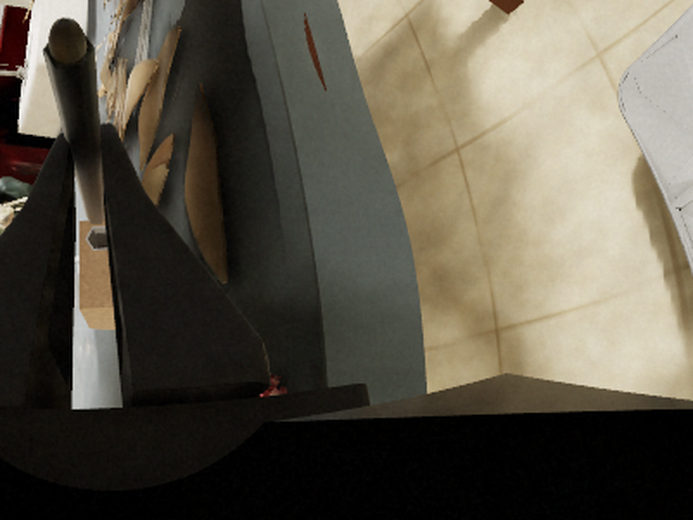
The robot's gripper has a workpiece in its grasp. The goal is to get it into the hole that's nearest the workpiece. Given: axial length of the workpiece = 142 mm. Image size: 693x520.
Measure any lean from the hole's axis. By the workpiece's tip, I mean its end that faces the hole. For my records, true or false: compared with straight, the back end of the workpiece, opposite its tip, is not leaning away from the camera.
True
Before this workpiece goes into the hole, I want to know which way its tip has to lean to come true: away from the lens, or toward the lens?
Toward the lens
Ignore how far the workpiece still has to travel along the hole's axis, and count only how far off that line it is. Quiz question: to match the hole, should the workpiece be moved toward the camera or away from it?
Away from it
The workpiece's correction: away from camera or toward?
Away from the camera.
